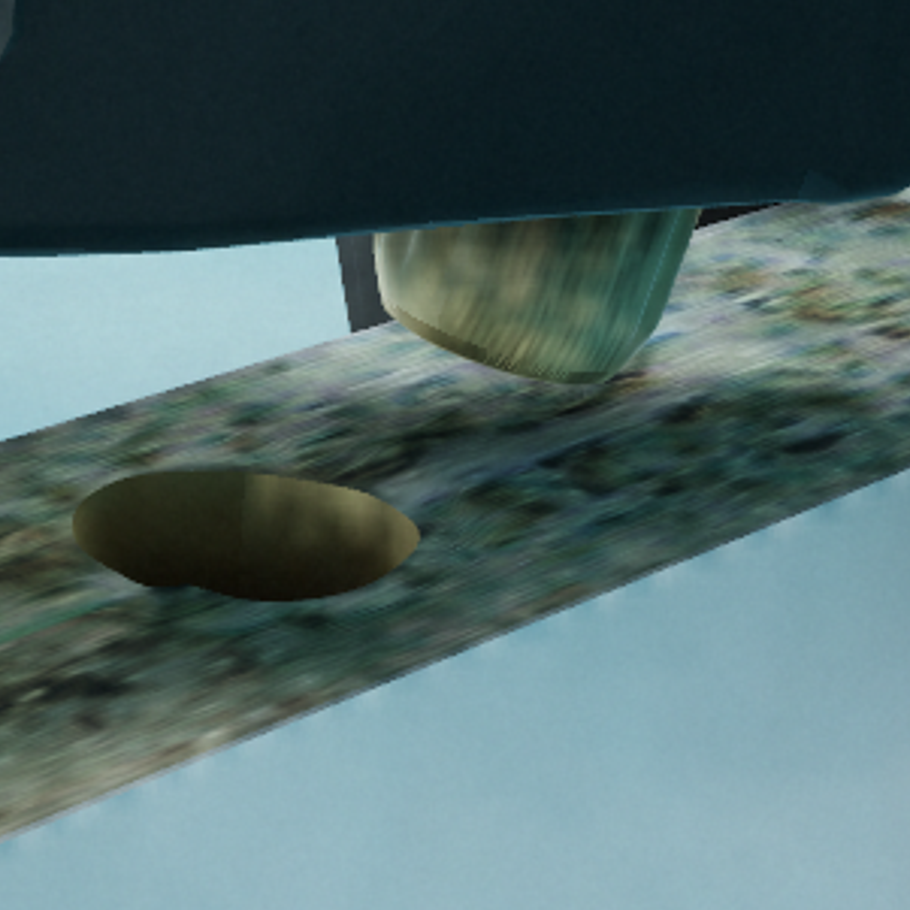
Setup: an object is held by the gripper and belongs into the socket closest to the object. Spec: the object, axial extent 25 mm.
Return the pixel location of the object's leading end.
(494, 346)

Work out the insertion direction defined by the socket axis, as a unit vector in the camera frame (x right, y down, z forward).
[-0.06, 0.90, 0.44]

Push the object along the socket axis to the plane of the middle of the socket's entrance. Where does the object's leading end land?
(483, 452)

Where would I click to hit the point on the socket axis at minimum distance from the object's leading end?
(255, 419)

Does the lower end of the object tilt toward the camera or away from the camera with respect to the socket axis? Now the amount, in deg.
toward, 6.8°

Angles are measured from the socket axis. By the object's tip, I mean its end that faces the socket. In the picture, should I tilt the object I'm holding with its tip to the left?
No

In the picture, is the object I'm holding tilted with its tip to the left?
Yes

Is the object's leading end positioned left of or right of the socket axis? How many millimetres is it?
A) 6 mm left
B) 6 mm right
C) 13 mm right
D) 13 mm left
B

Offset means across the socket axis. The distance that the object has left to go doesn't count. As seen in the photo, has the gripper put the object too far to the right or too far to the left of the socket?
It has put it too far to the right.

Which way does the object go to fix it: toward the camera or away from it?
Toward the camera, 6 mm.

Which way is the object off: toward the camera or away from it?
Away from the camera, 6 mm.
